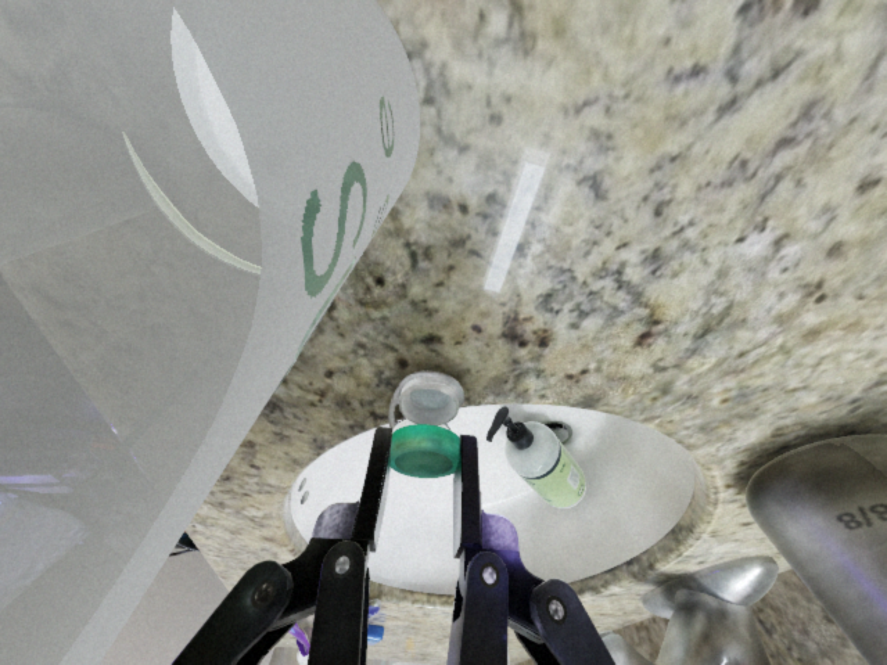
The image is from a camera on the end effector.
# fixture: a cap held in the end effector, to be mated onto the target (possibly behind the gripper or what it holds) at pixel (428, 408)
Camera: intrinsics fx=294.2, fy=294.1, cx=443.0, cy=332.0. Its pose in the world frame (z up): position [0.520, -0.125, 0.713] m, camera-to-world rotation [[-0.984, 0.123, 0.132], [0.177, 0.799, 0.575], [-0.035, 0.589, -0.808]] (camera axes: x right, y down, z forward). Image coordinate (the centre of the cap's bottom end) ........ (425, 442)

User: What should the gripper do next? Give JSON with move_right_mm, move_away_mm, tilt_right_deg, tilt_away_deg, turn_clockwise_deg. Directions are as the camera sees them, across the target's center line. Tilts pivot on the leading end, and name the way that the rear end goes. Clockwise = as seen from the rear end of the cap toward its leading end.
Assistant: {"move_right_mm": 0.0, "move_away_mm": -7.3, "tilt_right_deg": -1, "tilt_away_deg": -7, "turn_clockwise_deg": 0}

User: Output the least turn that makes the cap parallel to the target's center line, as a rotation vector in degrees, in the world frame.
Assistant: [7, -1, 0]

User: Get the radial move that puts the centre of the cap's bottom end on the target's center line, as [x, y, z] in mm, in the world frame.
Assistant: [-2.0, -7.1, 0.0]

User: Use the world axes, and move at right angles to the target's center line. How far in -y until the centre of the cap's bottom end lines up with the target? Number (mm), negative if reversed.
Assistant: 7.1

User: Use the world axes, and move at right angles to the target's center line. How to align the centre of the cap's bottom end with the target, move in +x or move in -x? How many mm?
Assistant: -x, 2.0 mm

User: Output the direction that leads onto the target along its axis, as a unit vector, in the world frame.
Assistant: [0.00, 0.00, -1.00]

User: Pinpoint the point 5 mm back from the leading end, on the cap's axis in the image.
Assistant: (424, 454)

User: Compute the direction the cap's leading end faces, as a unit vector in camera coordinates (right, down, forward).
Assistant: [0.03, -0.68, 0.73]

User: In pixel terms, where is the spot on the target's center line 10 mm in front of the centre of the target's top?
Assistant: (427, 427)

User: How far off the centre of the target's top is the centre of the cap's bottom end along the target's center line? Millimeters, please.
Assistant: 12.4 mm

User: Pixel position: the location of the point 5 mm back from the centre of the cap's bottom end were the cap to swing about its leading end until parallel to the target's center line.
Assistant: (424, 453)

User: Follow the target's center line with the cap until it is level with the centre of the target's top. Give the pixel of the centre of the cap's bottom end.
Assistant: (427, 418)

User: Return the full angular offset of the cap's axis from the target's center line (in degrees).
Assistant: 7 deg
